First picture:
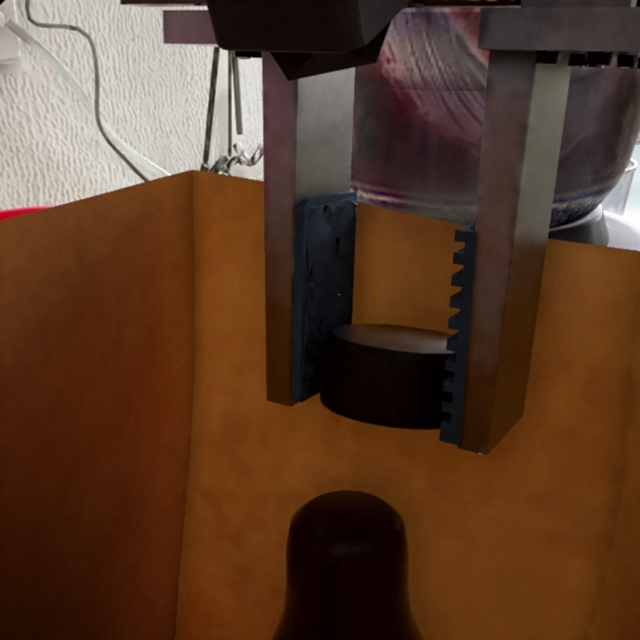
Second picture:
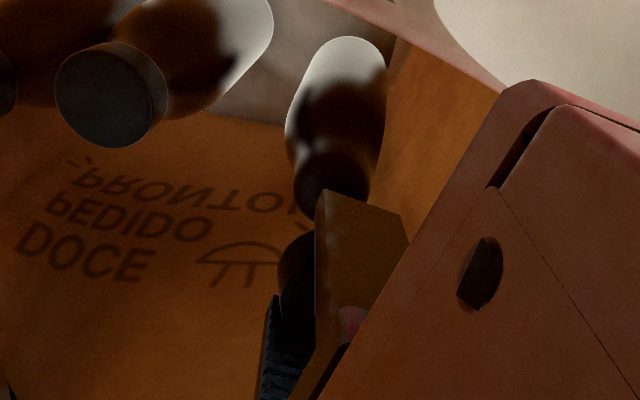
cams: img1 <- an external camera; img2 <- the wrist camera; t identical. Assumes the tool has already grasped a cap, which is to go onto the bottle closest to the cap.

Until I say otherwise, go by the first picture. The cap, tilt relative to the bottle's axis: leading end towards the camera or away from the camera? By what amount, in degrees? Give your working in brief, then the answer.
If it were straight, the cap would be seen about 63° from end-on
It's seen about 75° from end-on
Its tail end leans 75 - 63 = 12° away from the camera, so its leading end points towards the camera
=> towards, 12 deg

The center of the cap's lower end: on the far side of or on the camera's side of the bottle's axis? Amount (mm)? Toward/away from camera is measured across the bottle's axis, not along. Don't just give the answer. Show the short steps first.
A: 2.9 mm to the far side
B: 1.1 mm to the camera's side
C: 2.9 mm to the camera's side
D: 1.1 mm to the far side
The first picture: leading end at (394, 407), bottle at (346, 512)
The second picture: leading end at (329, 267), bottle at (329, 199)
Let g be the gap along the axis, d the offset away from the first picture's camera, and s the offset to the right in the first picture
s ≈ 10.0 mm
In the first picture it looks 21.4 mm out along the axis: 0.83 g + 0.56 d - 0.02 s = 21.4
In the second picture it looks 3.1 mm across the axis (right is positive): 0.98 d + 0.2 s = 3.1
Solving: g = 25.3 mm, d = 1.1 mm
=> D
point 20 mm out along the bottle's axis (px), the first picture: (346, 432)
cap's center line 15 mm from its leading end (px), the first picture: (402, 336)
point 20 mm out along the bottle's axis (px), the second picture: (325, 229)
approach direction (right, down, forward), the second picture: [0.09, -0.46, 0.88]
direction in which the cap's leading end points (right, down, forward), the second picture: [-0.13, -0.53, 0.84]
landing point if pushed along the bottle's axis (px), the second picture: (334, 224)
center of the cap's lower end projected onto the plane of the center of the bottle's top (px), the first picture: (392, 510)
